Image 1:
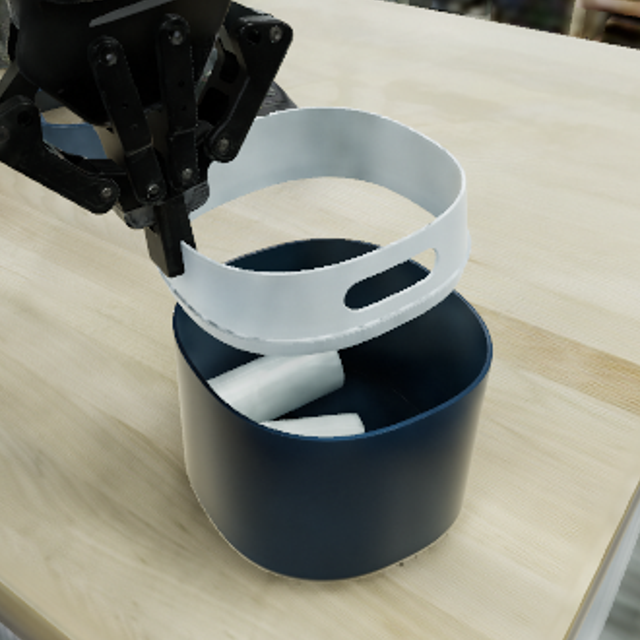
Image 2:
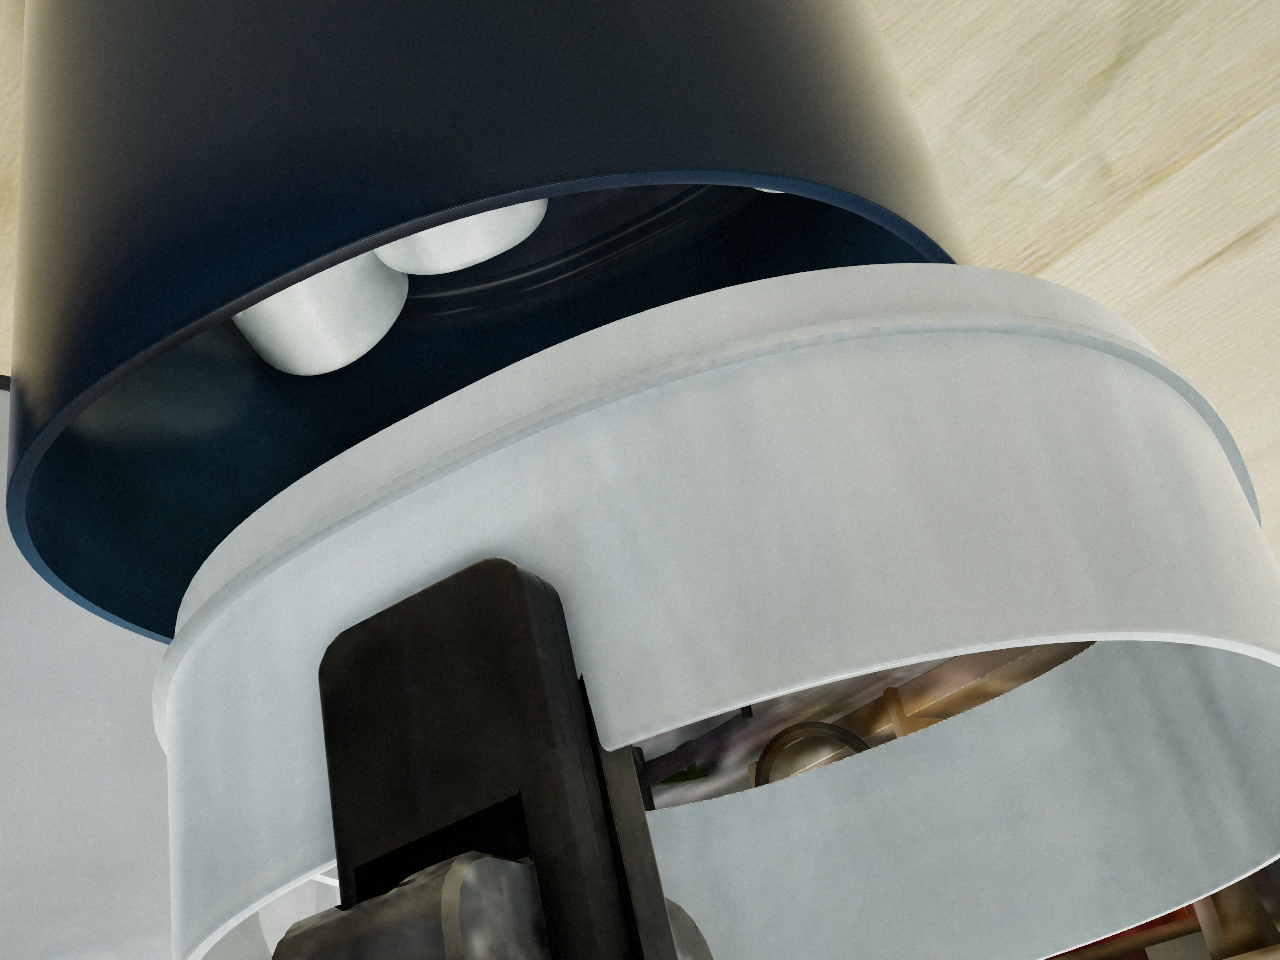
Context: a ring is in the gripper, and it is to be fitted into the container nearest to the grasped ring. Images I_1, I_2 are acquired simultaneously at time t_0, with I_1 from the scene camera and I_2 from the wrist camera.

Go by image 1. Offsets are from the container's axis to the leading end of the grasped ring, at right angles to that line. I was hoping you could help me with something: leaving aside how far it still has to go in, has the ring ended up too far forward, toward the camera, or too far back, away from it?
back
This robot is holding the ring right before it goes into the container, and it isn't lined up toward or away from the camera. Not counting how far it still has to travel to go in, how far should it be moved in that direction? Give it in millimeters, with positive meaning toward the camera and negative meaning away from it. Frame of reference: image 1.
+18.0 mm
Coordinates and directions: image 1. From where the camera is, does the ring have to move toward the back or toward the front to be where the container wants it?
front
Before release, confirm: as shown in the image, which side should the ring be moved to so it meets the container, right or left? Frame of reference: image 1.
Right
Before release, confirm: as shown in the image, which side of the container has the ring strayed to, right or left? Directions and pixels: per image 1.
Left
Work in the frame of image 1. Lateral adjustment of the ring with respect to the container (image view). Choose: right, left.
Right
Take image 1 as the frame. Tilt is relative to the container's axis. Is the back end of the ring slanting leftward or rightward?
It slants leftward.
